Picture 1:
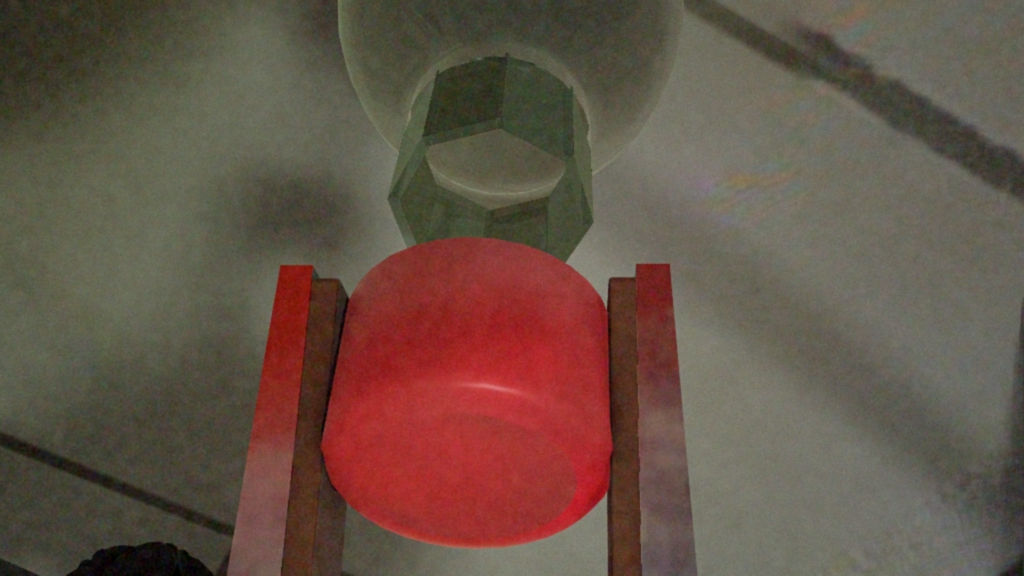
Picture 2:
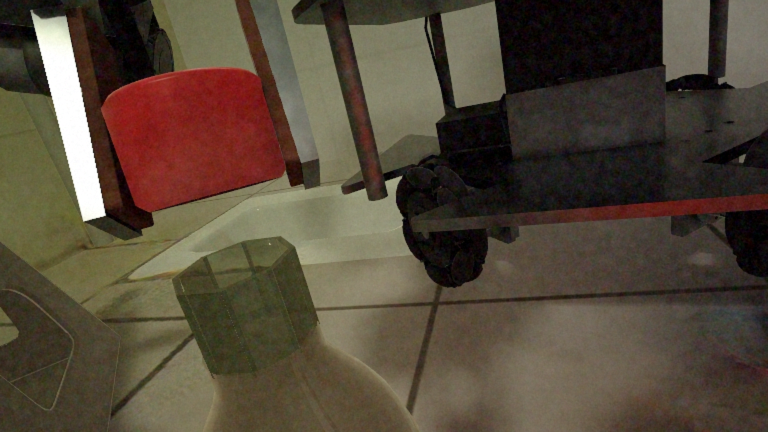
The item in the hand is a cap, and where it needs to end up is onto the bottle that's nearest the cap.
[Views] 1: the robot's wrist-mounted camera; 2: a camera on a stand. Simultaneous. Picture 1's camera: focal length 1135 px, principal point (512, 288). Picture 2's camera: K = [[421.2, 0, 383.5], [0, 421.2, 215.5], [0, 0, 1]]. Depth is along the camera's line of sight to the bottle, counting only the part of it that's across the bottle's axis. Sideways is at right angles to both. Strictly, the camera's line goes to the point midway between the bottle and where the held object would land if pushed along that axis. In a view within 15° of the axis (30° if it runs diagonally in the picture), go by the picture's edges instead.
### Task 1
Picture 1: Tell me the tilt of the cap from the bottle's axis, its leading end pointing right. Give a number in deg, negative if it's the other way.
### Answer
-1

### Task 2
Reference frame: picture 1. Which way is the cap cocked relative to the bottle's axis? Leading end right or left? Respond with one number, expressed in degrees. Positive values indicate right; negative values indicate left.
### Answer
-1

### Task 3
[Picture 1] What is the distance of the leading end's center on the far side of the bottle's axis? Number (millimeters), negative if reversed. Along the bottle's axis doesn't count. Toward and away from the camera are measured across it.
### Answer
7.4

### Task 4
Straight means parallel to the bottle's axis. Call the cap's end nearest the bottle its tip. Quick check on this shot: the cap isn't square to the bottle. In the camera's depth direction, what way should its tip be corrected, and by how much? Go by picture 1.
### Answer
Away from the camera, 12°

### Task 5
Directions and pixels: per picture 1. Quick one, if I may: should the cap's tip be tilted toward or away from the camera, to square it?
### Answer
Away
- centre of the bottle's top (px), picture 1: (490, 210)
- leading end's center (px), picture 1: (479, 320)
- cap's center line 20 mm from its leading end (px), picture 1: (468, 458)
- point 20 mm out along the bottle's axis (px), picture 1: (480, 301)
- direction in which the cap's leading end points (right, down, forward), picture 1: [0.04, -0.72, 0.69]
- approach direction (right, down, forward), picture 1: [0.04, -0.57, 0.82]
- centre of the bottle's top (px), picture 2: (234, 262)
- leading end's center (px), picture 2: (219, 193)
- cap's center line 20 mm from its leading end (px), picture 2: (188, 102)
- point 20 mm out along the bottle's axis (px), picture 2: (199, 172)
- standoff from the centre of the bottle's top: 13.5 mm
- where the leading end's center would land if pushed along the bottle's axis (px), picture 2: (239, 249)
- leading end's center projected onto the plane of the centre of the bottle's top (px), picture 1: (485, 259)
